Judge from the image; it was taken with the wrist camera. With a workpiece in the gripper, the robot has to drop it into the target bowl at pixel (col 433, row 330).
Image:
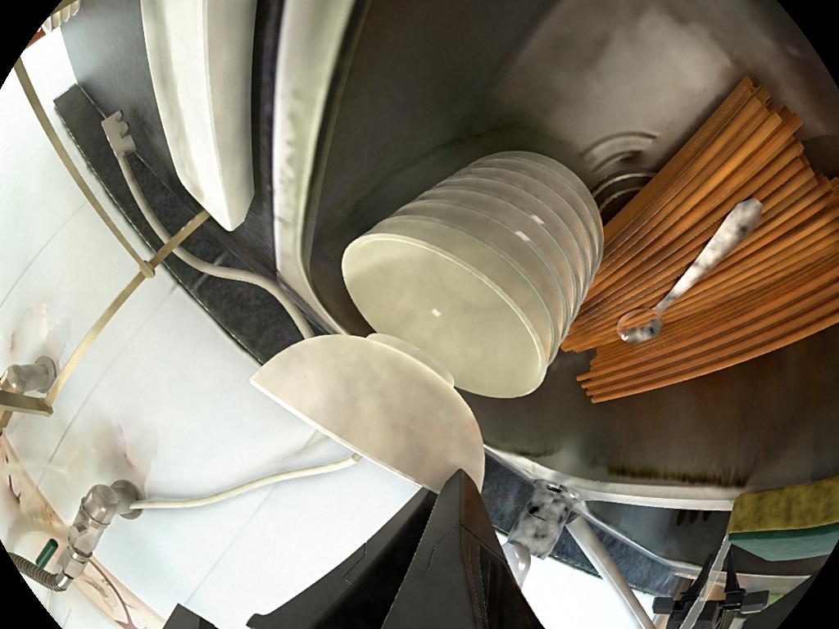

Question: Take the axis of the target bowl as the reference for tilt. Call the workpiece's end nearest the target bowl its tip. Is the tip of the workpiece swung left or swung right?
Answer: It's swung left.

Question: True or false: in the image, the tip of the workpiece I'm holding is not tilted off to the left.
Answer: False

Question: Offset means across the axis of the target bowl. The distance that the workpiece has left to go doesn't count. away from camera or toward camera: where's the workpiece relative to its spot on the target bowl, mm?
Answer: away from camera, 9.7 mm

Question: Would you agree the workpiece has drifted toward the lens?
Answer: No
